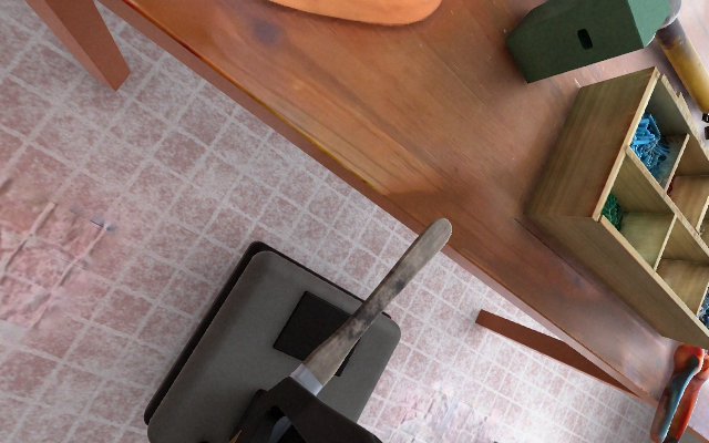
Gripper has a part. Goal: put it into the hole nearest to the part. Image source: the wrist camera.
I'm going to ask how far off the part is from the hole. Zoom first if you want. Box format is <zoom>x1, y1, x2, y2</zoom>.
<zoom>280, 0, 700, 420</zoom>
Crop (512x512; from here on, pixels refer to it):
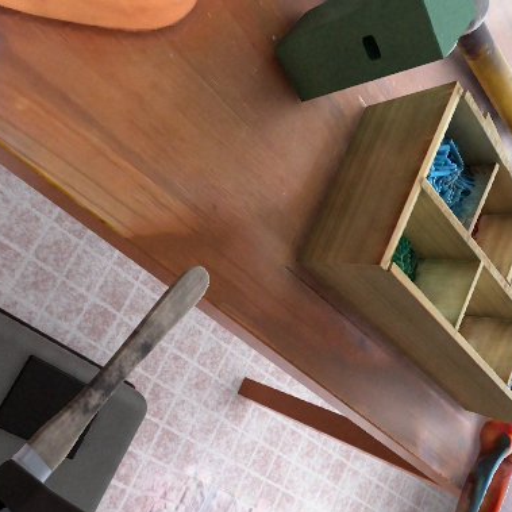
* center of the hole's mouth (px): (371, 47)
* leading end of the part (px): (203, 271)
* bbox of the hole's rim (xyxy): [362, 34, 380, 60]
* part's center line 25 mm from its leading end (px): (172, 307)
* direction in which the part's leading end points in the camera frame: [0.66, -0.60, 0.46]
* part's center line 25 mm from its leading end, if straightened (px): (170, 313)
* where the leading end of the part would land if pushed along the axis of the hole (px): (385, 41)
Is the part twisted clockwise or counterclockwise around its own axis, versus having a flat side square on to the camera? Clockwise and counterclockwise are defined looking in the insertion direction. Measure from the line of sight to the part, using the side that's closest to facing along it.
clockwise
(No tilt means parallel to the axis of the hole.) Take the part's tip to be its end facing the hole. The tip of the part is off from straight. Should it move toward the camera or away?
toward
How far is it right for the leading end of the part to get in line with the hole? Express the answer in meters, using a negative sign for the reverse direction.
-0.004
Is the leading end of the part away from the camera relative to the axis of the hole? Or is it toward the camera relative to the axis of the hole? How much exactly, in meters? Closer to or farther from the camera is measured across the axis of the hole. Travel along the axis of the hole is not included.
0.006 m toward
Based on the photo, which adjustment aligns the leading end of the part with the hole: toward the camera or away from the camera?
away
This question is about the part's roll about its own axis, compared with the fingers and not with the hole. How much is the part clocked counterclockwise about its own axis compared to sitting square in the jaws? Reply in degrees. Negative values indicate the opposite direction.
4
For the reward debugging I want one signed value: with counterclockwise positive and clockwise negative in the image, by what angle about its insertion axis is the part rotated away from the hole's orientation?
6°
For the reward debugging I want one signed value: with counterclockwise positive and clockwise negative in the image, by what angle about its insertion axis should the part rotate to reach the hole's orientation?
-6°
